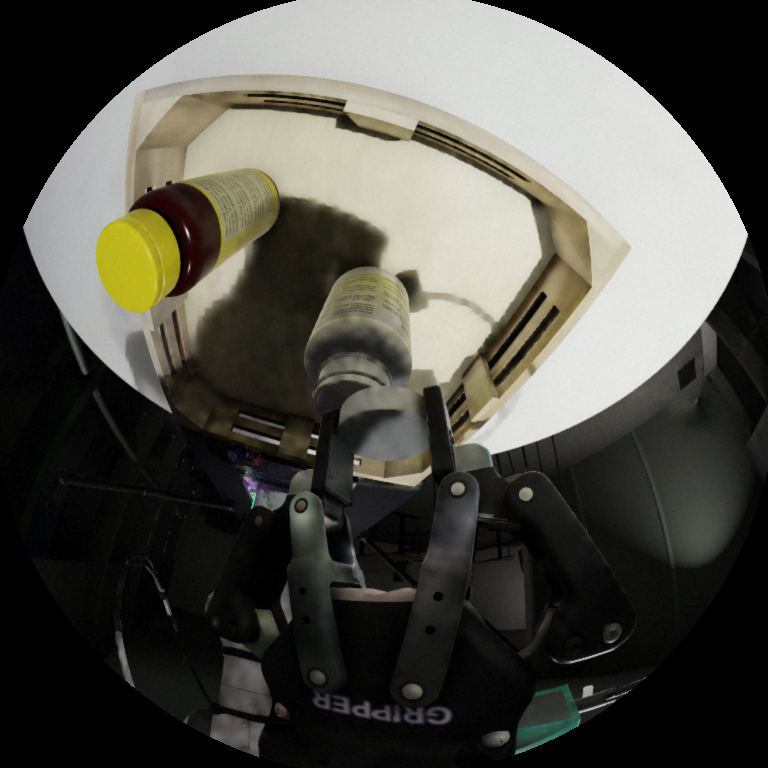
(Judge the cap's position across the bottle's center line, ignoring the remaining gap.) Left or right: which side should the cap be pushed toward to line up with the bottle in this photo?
left

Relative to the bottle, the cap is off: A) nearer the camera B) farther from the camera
A

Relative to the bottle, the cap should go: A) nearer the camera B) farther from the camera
B

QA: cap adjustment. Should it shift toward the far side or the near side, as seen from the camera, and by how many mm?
Far side, 3.4 mm
